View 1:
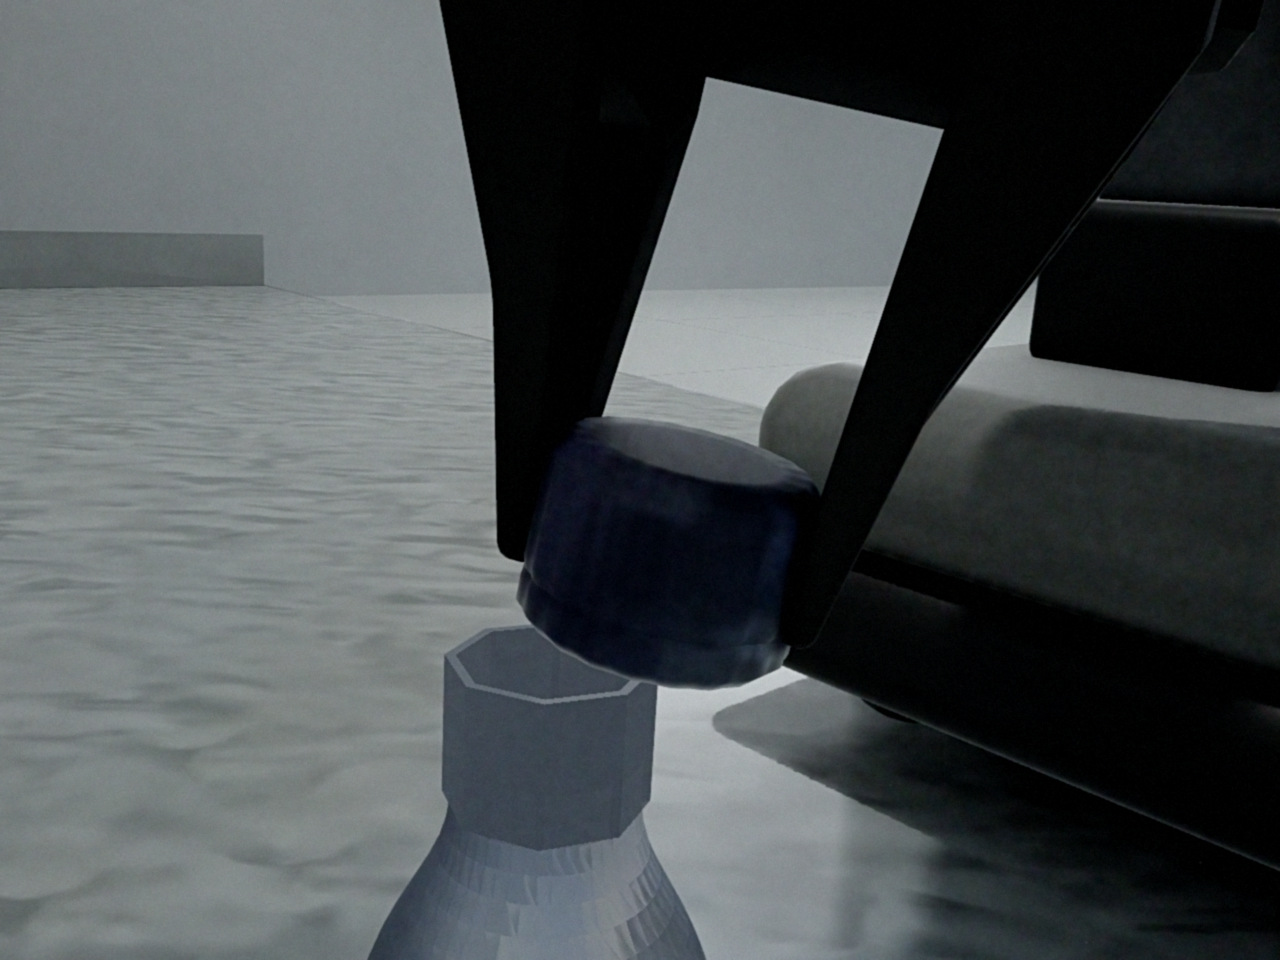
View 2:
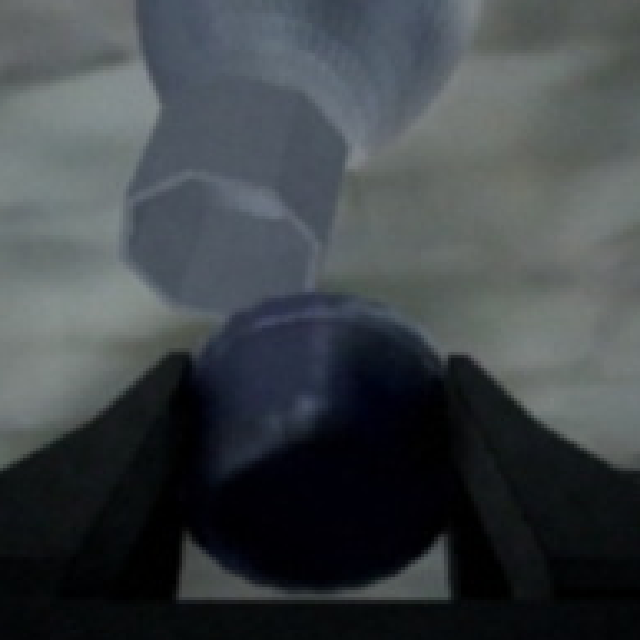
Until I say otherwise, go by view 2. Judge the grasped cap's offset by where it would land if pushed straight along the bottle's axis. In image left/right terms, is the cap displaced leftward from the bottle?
No

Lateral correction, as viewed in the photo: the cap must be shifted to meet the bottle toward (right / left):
Left

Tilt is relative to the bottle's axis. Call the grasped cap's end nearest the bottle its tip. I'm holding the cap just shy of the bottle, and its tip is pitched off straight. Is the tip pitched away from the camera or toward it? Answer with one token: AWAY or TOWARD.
AWAY

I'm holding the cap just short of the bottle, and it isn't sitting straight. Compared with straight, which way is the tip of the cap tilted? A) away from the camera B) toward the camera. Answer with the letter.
A

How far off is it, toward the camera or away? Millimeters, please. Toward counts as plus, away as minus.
-6.8 mm

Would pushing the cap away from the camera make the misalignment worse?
Yes

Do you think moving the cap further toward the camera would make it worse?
No

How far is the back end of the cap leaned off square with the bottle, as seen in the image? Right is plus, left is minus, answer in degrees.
9°

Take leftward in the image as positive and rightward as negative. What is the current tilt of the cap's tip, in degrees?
9°

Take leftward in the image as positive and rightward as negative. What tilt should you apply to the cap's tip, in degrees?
-9°
